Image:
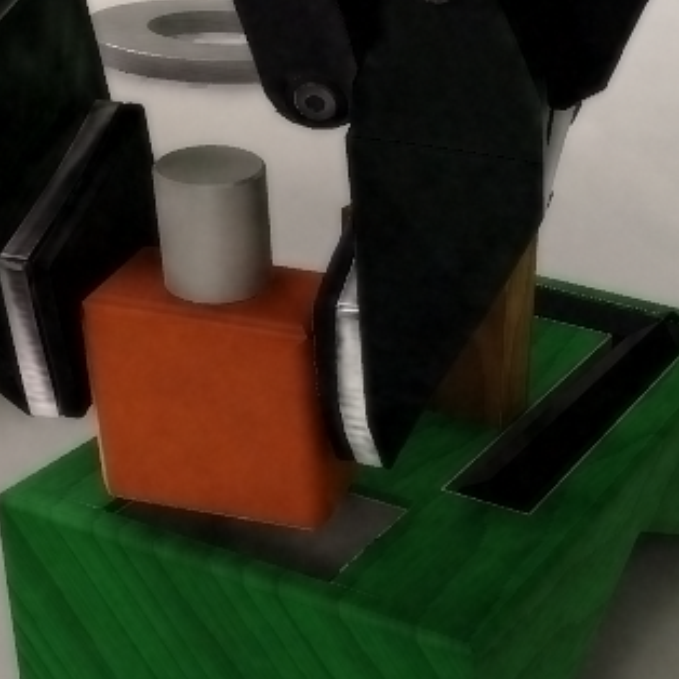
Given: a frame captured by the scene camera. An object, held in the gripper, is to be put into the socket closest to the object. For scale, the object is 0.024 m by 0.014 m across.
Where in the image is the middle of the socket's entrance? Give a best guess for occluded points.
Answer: (262, 505)

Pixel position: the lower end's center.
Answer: (237, 487)

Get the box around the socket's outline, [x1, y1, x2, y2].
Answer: [107, 442, 411, 578]

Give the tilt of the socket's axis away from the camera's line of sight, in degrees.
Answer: 58.8 degrees

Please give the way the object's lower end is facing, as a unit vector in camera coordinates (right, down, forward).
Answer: [-0.08, 0.85, 0.53]

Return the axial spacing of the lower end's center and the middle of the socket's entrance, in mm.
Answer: 3 mm

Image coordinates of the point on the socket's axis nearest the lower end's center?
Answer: (261, 482)

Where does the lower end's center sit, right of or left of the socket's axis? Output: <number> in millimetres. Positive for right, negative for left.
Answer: -2

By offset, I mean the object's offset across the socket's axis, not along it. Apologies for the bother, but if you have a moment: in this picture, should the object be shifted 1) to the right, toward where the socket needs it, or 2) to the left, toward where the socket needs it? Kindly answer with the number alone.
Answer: 1

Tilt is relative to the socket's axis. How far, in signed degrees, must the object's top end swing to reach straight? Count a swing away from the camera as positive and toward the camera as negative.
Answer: +4.4°

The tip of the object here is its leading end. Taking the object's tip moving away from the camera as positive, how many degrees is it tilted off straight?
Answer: 4.4°

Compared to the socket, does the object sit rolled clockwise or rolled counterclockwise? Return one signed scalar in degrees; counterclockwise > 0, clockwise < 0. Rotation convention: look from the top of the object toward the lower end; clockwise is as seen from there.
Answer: +12.2

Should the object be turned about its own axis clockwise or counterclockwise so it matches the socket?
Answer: clockwise

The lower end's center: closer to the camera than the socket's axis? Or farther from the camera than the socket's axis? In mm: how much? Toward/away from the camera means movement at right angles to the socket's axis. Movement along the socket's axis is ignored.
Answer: closer, 1 mm

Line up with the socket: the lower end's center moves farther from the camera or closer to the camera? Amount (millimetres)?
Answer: farther, 1 mm

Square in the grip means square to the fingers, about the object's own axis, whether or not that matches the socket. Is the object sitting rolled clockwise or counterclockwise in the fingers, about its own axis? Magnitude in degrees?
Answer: clockwise, 1.2 degrees

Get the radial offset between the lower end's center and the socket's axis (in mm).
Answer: 3 mm
